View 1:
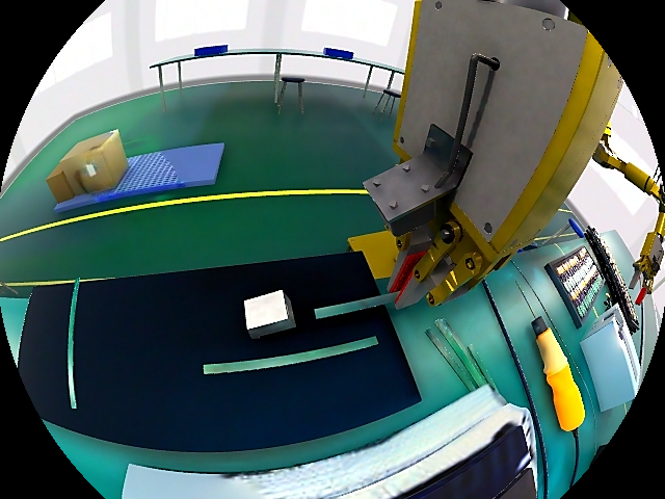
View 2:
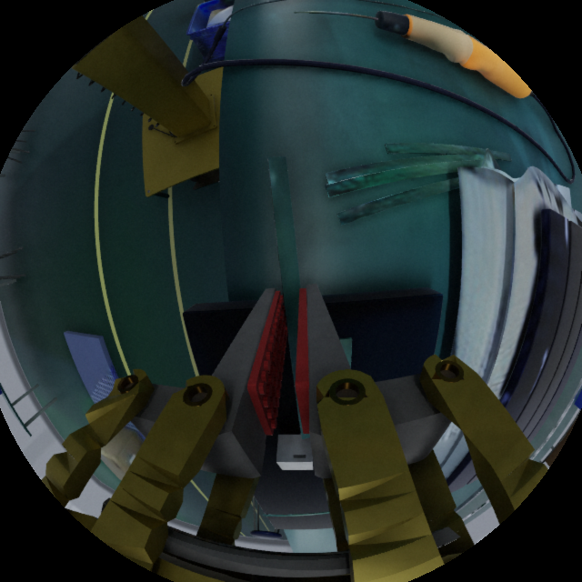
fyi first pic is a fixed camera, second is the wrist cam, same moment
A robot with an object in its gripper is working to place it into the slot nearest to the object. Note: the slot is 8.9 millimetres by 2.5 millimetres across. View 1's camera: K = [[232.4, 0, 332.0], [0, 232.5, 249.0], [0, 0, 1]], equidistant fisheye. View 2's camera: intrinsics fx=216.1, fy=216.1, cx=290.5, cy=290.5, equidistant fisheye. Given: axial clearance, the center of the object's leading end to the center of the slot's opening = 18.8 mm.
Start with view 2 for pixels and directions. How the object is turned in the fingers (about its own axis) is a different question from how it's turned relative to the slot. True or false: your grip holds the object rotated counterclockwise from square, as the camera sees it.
True

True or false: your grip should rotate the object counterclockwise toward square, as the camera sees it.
False

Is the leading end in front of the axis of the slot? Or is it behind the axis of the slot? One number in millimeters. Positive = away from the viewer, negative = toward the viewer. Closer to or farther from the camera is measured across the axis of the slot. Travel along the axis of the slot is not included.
8

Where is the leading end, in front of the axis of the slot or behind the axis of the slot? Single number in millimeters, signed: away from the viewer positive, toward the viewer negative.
8

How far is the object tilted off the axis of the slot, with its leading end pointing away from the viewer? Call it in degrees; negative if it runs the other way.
-21

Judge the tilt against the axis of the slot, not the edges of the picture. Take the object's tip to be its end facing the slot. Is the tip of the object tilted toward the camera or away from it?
toward

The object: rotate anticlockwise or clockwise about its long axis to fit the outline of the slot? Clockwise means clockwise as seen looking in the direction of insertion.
clockwise

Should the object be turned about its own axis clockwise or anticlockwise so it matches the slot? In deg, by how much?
17 degrees clockwise

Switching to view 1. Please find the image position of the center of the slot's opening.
(287, 309)

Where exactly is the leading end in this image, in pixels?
(315, 314)

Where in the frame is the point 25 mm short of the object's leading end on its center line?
(344, 308)

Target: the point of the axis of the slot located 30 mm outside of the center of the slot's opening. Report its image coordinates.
(324, 298)

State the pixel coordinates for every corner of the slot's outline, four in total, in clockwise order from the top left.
(285, 303), (286, 305), (289, 315), (287, 314)

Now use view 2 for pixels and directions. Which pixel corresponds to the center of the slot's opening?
(299, 456)

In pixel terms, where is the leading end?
(307, 437)

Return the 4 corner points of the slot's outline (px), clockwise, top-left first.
(292, 454), (305, 454), (305, 458), (292, 458)

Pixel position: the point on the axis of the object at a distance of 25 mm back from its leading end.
(304, 410)

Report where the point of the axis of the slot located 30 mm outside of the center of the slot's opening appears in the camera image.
(296, 444)

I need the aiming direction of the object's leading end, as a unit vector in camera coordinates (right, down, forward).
[0.11, 0.97, 0.20]

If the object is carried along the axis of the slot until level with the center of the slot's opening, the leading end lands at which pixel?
(308, 445)

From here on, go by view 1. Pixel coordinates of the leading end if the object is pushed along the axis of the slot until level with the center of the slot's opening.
(292, 320)

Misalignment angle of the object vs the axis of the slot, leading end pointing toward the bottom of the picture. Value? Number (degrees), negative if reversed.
-6

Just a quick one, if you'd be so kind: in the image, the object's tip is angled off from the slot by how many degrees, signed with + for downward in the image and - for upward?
-6°
